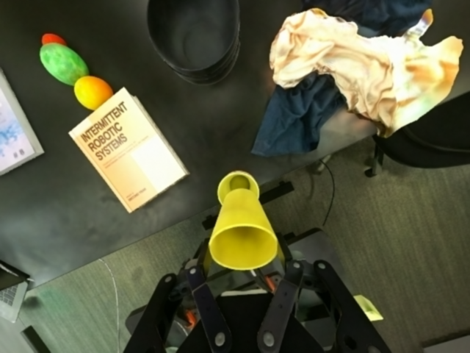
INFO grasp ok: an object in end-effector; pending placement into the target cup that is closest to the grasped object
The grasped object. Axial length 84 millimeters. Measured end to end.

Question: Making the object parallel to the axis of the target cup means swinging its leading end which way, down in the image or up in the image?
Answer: down
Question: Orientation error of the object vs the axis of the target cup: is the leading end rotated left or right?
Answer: left
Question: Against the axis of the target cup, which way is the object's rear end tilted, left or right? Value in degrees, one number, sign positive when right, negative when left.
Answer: 3
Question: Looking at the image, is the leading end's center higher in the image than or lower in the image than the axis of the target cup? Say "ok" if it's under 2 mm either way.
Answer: lower
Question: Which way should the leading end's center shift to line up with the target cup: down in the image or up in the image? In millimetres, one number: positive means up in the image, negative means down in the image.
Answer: 5.7
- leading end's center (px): [241, 202]
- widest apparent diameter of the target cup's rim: 39 px
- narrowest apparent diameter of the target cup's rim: 38 px
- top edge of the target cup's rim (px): [238, 173]
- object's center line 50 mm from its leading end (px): [242, 226]
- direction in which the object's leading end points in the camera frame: [0.00, -0.47, 0.88]
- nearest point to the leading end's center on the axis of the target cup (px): [237, 198]
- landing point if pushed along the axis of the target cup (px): [241, 196]
